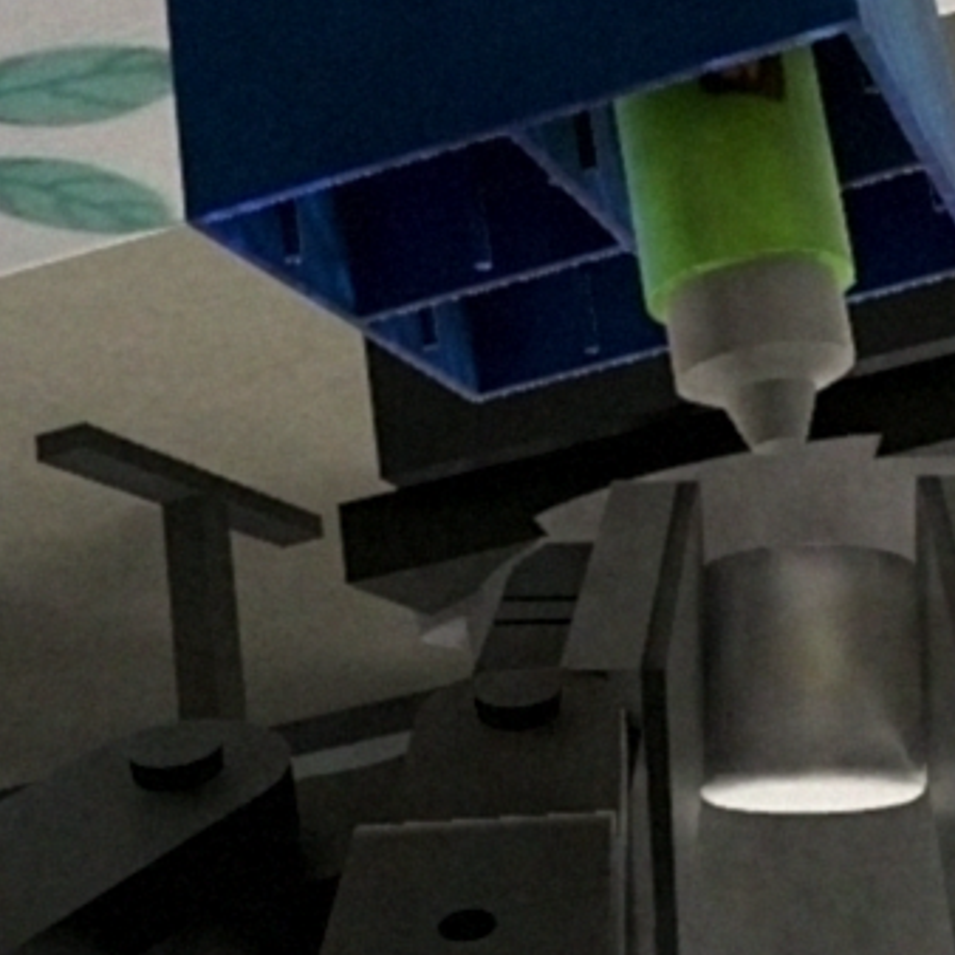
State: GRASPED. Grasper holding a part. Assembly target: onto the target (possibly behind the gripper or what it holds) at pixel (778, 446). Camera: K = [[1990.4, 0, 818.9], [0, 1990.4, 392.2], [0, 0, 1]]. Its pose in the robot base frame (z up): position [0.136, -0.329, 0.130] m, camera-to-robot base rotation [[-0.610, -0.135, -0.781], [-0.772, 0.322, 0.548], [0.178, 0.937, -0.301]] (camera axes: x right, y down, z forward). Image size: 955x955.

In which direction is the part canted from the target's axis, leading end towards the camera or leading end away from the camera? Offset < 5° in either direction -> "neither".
neither
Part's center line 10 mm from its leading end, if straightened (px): (830, 691)
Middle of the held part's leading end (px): (808, 570)
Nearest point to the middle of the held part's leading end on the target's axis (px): (801, 571)
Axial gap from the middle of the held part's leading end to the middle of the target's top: 10.8 mm
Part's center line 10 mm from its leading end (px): (810, 692)
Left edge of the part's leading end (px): (699, 573)
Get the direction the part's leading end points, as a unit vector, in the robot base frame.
[-0.12, -0.11, -0.99]
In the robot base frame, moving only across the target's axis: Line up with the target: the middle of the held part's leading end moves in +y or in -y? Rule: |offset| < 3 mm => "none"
none
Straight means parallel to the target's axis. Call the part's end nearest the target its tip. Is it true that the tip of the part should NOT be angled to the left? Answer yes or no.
no
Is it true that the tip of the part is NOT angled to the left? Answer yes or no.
yes
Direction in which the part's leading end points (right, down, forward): [-0.02, -0.94, 0.33]
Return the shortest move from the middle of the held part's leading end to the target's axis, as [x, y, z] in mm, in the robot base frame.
[0.4, 0.4, 0.0]
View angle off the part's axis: 76°
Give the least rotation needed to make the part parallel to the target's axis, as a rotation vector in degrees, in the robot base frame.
[6, -7, 0]
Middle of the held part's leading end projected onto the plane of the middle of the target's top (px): (785, 445)
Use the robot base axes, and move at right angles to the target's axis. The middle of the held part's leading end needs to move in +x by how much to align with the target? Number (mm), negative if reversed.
0.4
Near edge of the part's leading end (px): (804, 542)
